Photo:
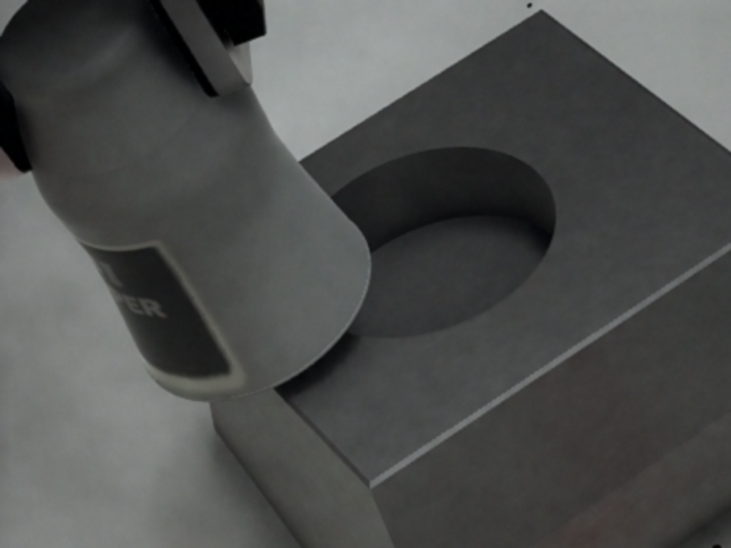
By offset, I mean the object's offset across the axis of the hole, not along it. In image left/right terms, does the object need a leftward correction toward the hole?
No
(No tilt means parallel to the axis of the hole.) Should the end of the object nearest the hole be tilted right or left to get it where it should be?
left
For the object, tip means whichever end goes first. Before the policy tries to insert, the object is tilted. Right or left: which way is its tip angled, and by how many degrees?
Right, 7.8 degrees
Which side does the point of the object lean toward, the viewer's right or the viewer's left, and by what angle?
The viewer's right, 7.8°
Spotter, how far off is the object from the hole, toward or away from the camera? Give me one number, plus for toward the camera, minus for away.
+4.1 mm
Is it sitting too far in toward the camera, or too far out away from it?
Too far in toward the camera
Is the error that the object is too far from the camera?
No
